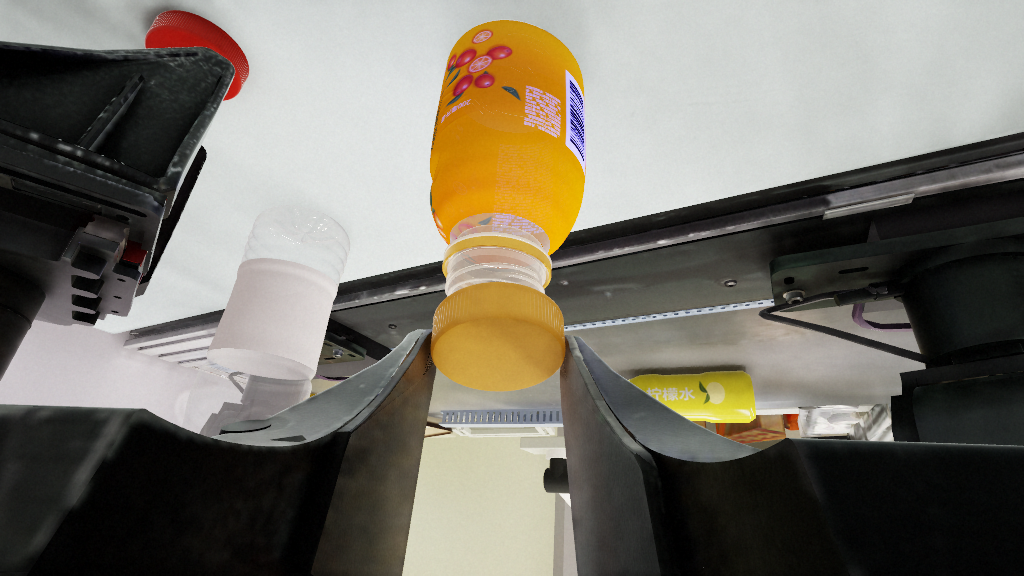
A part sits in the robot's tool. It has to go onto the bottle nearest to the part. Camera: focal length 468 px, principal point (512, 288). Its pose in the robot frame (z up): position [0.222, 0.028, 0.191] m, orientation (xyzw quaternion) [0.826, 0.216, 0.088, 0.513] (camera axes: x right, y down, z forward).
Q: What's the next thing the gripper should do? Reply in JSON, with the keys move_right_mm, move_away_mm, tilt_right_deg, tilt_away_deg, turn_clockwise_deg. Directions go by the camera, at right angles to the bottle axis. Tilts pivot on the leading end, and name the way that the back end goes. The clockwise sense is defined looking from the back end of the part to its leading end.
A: {"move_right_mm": -2.4, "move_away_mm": 17.3, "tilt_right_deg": -3, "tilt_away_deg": 15, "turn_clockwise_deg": 0}
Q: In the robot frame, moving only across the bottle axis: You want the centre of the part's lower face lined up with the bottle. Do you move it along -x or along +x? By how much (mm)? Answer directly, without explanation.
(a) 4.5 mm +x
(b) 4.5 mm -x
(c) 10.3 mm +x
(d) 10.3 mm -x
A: a
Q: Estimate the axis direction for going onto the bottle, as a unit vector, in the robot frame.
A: [0.00, 0.00, -1.00]
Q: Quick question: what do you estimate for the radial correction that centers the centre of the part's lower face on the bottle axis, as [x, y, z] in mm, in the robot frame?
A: [4.5, -16.9, 0.0]
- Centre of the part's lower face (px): (498, 326)
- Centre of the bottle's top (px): (493, 301)
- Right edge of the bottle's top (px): (541, 306)
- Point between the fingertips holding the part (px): (498, 329)
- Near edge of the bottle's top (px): (495, 279)
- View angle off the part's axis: 52 degrees
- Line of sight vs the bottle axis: 65 degrees
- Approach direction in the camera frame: [0.08, -0.89, 0.46]
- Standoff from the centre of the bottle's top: 16.3 mm
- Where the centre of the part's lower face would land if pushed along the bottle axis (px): (503, 279)
